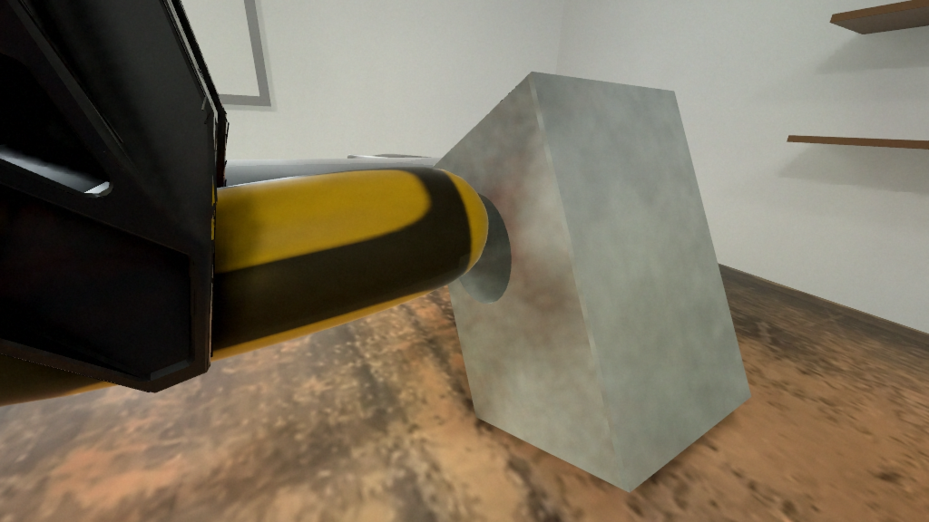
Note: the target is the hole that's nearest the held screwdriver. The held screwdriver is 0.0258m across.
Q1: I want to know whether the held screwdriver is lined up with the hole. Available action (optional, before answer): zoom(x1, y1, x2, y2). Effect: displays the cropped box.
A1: zoom(130, 0, 600, 470)
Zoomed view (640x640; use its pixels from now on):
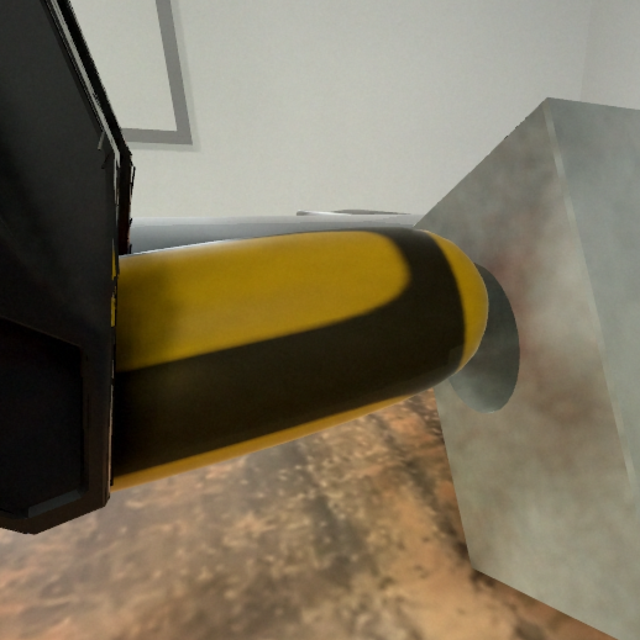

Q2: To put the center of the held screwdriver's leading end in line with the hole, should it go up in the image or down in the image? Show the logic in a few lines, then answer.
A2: Leading end at x=475, y=295, hole at x=472, y=339
Gap along the axis ≈ 2.3 mm
Pushed straight in, it lands at x=487, y=293
Its miss has a component of 42.7 px up in the image
Scale that way ≈ 5.97 px/mm
Offset = 42.7 / 5.97 = 7.2 mm
=> down

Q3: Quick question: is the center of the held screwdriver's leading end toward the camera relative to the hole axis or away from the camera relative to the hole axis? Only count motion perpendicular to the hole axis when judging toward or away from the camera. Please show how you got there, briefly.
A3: Leading end at x=475, y=295, hole at x=472, y=339
Gap along the axis ≈ 2.3 mm
Pushed straight in, it lands at x=487, y=293
Its miss has a component of 21.9 px toward the camera
Scale that way ≈ 3.26 px/mm
Offset = 21.9 / 3.26 = 6.7 mm
=> toward

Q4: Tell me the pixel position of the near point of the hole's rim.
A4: x=518, y=335

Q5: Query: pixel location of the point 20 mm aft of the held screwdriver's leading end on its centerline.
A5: x=355, y=321

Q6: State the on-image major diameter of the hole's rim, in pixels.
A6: 152 px

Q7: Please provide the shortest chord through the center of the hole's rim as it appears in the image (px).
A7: 81 px

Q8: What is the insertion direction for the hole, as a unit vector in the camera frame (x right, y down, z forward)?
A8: [0.86, -0.16, 0.49]

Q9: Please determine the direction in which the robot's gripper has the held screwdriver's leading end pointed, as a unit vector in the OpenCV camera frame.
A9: [0.85, -0.24, 0.46]

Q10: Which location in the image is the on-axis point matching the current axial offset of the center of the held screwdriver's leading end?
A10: x=460, y=341
